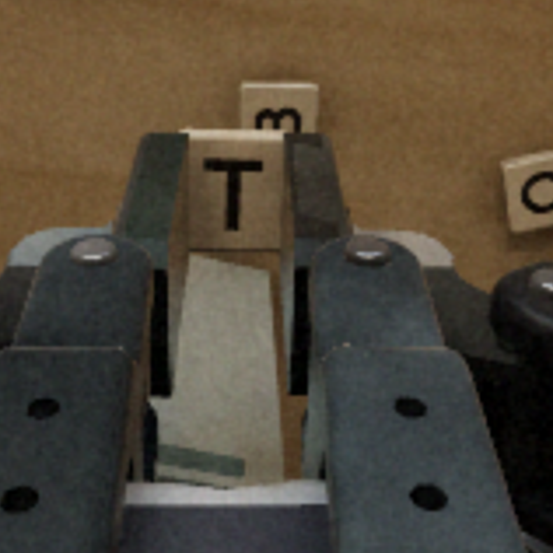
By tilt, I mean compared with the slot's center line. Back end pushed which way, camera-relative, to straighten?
Toward the camera.

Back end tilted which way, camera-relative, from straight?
Away from the camera.

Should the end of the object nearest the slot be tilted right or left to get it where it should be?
left

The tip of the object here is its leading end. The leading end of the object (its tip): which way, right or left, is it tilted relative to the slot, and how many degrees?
Right, 12°

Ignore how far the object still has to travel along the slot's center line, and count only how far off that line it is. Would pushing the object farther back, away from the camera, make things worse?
Yes

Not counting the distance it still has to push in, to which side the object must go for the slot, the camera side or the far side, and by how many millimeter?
To the camera side, 6 mm.
